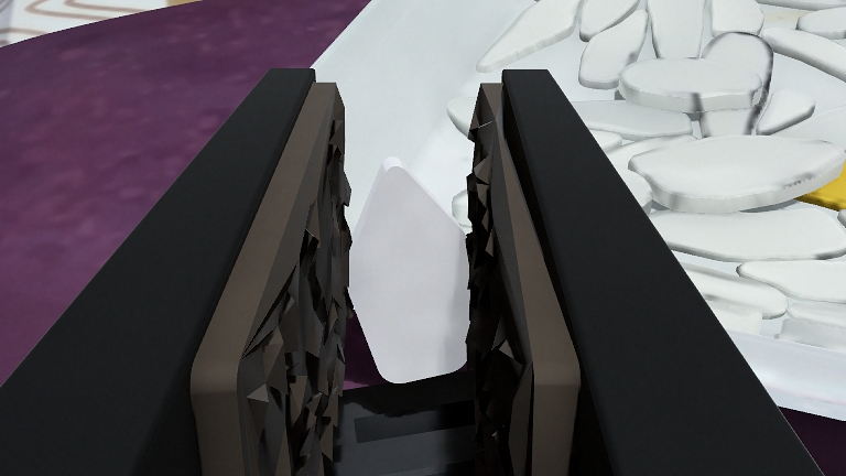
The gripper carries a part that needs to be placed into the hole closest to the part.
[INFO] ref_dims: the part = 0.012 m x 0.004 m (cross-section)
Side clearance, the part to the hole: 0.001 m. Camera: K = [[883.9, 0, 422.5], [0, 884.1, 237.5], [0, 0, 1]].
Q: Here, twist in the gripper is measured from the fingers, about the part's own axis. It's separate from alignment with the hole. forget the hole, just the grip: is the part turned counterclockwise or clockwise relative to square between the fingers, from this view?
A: counterclockwise

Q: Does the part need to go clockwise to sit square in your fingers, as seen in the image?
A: Yes

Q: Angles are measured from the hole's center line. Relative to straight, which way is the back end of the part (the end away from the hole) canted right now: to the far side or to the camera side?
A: Camera side

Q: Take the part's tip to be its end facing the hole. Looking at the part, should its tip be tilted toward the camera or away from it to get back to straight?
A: toward
